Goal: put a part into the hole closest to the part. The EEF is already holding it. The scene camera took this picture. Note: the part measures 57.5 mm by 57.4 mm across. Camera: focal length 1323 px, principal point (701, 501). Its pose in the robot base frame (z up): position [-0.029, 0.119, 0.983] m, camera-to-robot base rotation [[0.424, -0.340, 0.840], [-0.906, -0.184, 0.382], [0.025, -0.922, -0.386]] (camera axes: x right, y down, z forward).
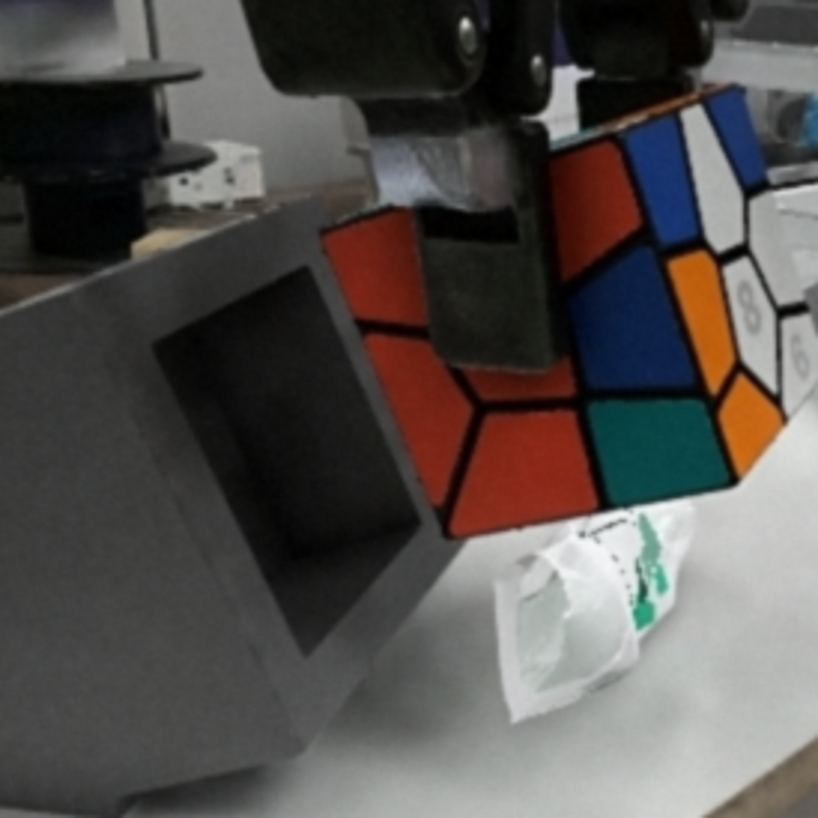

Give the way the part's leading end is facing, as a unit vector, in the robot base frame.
[-0.08, 0.94, -0.34]
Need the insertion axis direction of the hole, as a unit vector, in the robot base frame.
[-0.26, 0.90, -0.35]
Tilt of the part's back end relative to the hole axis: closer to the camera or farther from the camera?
Closer
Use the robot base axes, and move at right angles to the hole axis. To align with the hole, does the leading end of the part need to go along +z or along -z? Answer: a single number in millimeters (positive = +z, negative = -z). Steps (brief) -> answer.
Move down in the image ≈ 10.3 mm, along [-0.08, -0.38, -0.92]
Move farther from the camera ≈ 2.4 mm, along [0.96, 0.21, -0.17]
z: 10.3 × -0.92 + 2.4 × -0.17 = -9.9 mm
Final answer: -9.9
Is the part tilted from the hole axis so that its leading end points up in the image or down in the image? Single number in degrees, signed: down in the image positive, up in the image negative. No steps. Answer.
-2
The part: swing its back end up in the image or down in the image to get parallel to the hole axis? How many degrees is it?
Up, 2 degrees
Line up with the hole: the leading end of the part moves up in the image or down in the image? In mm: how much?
Down, 10.3 mm
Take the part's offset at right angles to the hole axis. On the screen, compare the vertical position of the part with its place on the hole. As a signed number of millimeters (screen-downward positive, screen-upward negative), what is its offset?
-10.3 mm
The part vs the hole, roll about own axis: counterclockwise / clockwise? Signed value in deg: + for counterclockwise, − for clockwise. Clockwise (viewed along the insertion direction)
-1
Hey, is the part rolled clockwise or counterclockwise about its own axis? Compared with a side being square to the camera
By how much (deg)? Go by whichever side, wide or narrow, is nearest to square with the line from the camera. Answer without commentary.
Counterclockwise, 9 degrees
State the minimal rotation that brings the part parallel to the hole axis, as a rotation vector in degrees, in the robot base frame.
[-1, 3, 10]
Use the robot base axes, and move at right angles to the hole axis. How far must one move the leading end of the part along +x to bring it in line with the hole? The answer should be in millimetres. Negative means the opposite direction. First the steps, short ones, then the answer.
Move down in the image ≈ 10.3 mm, along [-0.08, -0.38, -0.92]
Move farther from the camera ≈ 2.4 mm, along [0.96, 0.21, -0.17]
x: 10.3 × -0.08 + 2.4 × 0.96 = 1.5 mm
Final answer: 1.5
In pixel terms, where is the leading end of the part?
(462, 343)
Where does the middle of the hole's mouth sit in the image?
(306, 448)
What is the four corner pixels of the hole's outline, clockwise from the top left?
(149, 344), (308, 263), (423, 525), (304, 660)
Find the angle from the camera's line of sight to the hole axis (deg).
59 degrees
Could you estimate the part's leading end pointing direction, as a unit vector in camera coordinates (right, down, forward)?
[-0.89, 0.17, 0.42]
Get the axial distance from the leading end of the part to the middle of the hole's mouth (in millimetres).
39.4 mm
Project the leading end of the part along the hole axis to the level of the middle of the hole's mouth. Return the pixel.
(282, 399)
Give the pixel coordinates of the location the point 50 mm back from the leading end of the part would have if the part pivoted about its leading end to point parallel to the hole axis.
(712, 265)
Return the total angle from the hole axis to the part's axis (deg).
11 degrees
